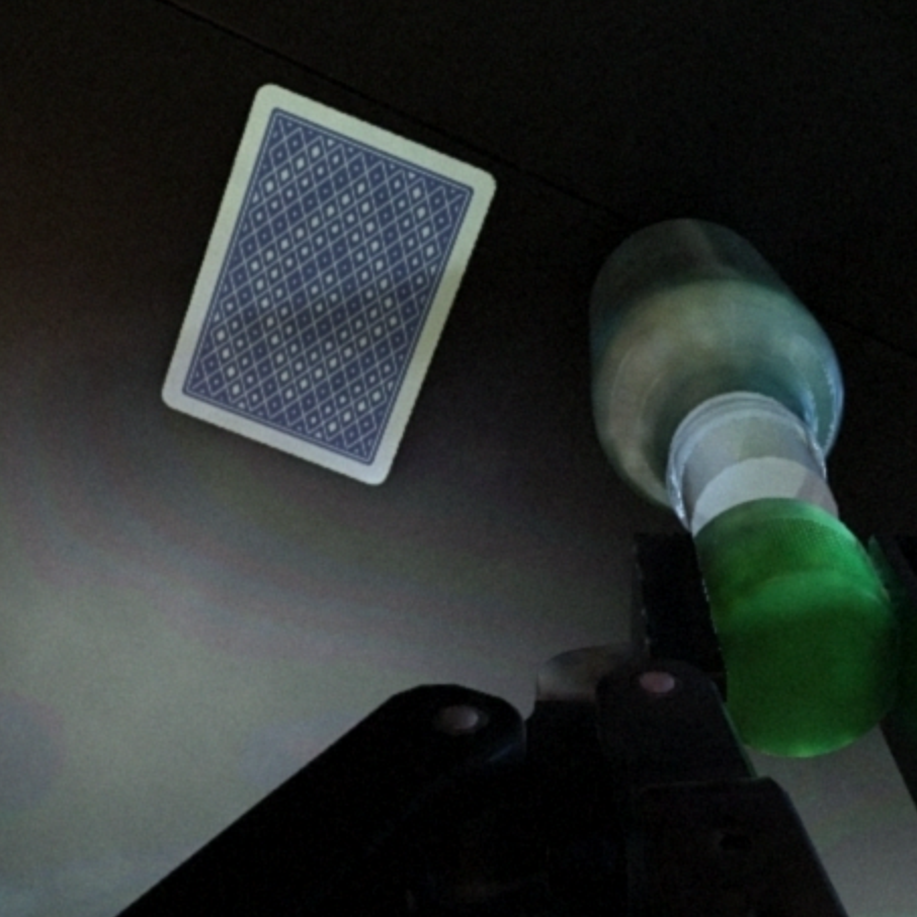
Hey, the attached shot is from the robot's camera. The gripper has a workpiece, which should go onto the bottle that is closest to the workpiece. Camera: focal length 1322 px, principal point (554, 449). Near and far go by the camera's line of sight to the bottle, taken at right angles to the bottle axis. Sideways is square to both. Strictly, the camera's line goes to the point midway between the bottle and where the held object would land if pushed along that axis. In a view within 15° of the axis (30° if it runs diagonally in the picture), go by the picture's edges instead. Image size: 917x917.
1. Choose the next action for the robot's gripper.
Tilt the workpiece's tail end 3 degrees toward the viewer, pivoting on its leading end. Shift the workpiece 1.9 mm to the right and 2.4 mm toward the viewer. Then push it straight on.
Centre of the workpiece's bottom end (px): (770, 584)
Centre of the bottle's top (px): (764, 527)
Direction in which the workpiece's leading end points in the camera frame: [-0.01, -0.33, 0.94]
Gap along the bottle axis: 14.0 mm
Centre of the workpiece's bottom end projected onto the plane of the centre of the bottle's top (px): (757, 546)
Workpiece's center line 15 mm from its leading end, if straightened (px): (786, 633)
